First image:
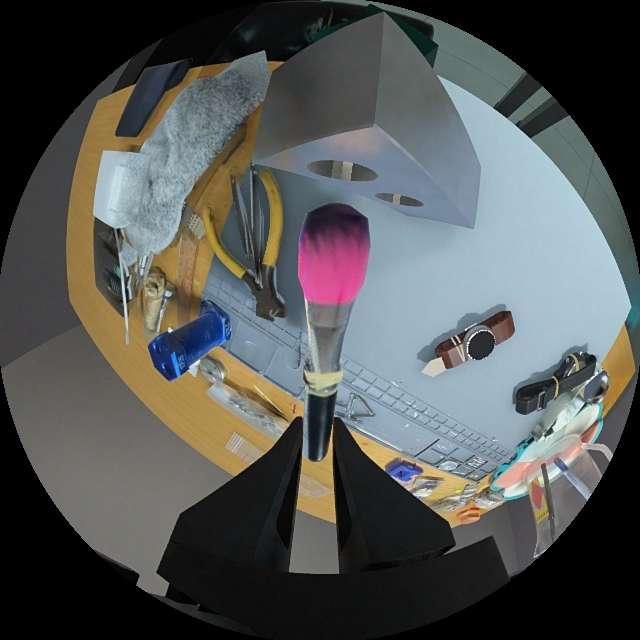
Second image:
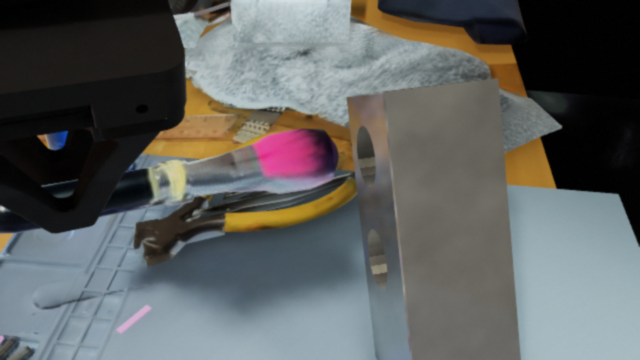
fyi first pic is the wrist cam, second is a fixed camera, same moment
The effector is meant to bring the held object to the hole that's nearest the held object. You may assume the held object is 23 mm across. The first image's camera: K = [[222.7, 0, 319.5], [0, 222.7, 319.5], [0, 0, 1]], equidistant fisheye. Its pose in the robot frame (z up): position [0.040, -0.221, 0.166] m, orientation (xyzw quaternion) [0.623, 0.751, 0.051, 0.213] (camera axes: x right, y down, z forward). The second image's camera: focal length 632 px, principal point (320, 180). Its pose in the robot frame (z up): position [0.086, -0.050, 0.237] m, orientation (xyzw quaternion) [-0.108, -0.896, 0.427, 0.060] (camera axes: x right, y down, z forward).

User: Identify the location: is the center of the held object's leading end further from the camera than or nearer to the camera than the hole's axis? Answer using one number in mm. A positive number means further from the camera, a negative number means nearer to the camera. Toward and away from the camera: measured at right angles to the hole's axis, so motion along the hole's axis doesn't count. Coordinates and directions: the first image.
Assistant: -4.6
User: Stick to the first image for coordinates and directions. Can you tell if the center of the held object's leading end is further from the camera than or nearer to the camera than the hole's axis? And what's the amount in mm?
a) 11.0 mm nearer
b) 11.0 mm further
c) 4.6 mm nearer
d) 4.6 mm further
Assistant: c
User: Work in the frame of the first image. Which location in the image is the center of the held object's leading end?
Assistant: (337, 204)
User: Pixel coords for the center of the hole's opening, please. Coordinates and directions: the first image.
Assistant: (342, 171)
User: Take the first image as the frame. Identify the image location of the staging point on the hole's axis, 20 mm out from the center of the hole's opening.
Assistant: (334, 226)
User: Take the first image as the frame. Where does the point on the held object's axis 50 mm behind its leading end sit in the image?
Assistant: (325, 346)
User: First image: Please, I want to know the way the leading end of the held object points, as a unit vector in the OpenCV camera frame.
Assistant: [0.07, -0.92, -0.37]
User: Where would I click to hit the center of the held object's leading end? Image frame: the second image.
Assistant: (335, 153)
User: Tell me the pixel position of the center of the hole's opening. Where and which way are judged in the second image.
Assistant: (365, 156)
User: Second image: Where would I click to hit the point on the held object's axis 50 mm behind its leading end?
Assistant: (204, 177)
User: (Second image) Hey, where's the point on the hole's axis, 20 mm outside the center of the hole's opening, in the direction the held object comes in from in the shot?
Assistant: (316, 163)
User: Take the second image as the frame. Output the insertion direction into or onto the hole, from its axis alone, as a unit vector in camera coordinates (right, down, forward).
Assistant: [0.97, -0.14, 0.20]
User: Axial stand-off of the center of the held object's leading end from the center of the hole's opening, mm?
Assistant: 12.7 mm
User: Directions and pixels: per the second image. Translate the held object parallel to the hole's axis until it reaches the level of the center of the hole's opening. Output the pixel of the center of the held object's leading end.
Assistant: (367, 148)
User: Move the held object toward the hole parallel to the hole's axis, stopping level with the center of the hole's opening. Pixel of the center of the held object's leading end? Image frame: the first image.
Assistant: (343, 168)
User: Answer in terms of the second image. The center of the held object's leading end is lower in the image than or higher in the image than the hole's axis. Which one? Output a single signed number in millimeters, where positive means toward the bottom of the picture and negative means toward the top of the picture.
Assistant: -3.0
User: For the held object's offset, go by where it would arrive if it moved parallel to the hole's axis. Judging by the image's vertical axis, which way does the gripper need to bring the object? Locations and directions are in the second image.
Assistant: Down
